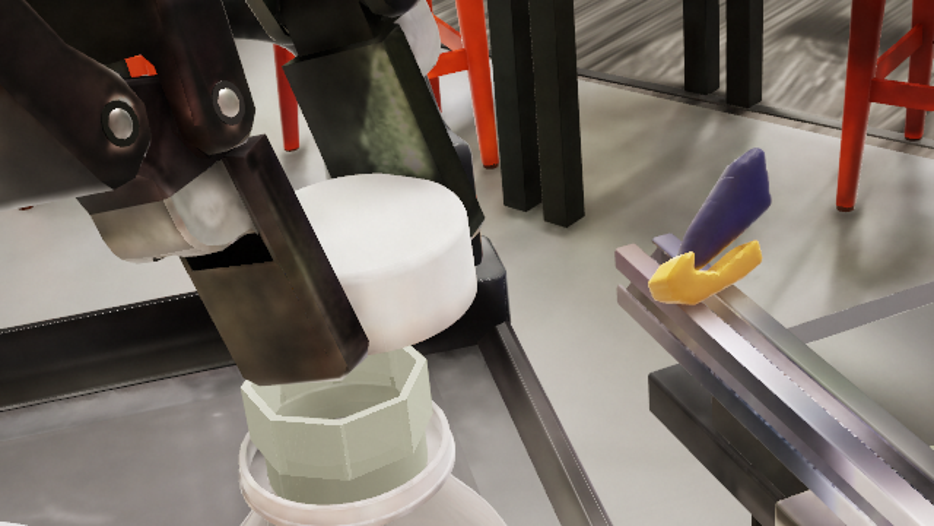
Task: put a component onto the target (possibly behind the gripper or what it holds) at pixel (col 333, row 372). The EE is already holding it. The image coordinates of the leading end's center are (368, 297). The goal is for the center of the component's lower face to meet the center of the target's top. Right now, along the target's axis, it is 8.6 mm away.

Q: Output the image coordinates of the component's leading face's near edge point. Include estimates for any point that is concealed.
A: (379, 356)

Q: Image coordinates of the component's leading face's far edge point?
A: (359, 245)

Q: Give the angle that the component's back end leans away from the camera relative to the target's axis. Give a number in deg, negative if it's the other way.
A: -1

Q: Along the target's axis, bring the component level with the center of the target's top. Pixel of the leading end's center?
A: (375, 342)

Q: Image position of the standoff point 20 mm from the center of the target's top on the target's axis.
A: (315, 261)

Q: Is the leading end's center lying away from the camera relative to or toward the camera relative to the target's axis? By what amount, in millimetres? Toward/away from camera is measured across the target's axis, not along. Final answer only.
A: Away, 7.0 mm

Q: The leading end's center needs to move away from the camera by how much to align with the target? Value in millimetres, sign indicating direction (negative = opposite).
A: -7.0

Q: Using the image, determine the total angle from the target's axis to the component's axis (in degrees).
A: 1°
